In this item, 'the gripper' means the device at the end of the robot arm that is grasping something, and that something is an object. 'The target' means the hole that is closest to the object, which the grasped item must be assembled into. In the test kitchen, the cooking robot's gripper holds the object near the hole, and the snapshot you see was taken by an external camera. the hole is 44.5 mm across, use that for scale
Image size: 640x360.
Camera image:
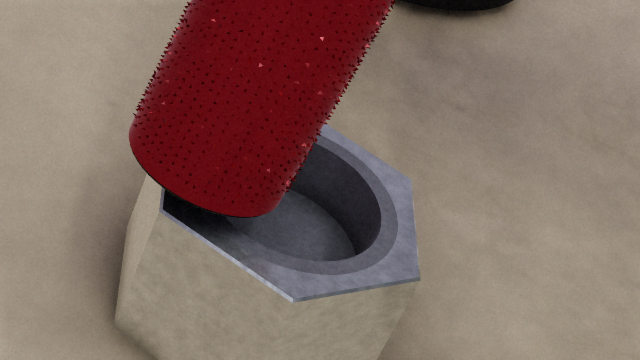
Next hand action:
Swing the object's rear end 4° to the left and 8° nearer to the camera, pivoting on its lower end. Move the object 0.0214 m to the right and 0.0122 m further from the camera. Then slide it straight in.
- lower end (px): (204, 165)
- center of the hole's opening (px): (293, 193)
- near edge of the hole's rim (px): (272, 249)
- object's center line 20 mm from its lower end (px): (241, 95)
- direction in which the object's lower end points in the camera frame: [-0.44, 0.76, 0.47]
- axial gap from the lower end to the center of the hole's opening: 0.0065 m
